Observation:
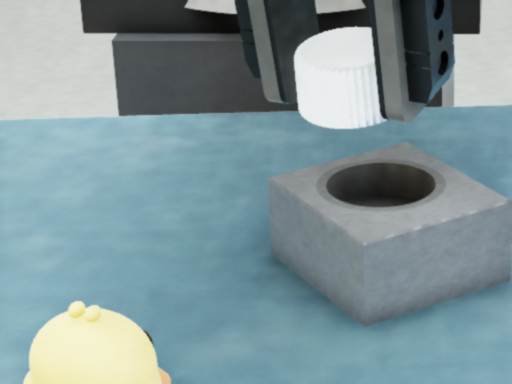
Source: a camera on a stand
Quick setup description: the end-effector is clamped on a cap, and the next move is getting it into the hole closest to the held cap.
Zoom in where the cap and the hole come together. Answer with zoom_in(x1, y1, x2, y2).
zoom_in(230, 10, 480, 260)
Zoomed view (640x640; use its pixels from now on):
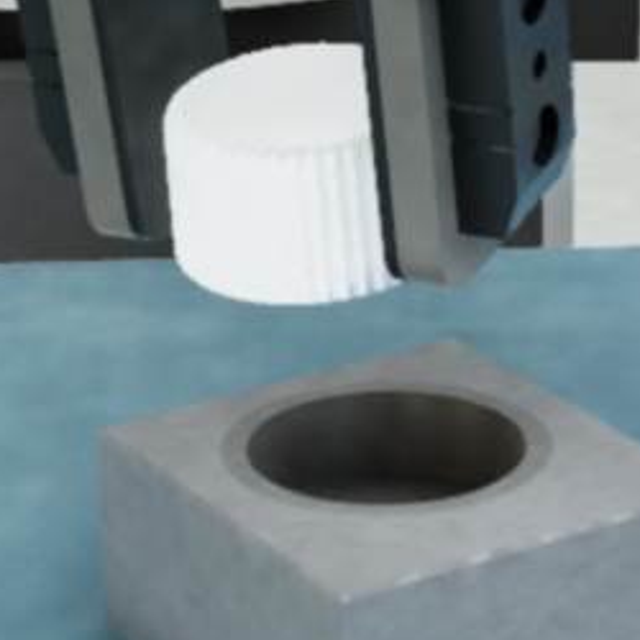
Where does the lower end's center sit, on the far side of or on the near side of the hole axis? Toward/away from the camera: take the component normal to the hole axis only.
Near side
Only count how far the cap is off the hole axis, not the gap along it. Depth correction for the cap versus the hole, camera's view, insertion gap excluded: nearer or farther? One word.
farther
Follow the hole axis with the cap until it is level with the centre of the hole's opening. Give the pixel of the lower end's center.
(320, 460)
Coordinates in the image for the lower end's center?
(315, 240)
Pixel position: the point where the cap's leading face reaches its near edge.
(316, 305)
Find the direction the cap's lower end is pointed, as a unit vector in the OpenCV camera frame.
[0.12, 0.86, 0.49]
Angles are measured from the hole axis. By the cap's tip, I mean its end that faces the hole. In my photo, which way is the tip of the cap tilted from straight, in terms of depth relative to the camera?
Away from the camera
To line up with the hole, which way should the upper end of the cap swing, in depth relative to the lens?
Away from the lens
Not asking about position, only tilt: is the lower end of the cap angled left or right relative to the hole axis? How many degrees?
4° right
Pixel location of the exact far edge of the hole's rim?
(383, 391)
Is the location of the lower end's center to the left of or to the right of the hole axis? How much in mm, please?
7.1 mm left
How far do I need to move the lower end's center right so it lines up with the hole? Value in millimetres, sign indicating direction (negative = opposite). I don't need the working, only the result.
7.1
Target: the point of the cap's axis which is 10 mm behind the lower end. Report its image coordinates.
(307, 155)
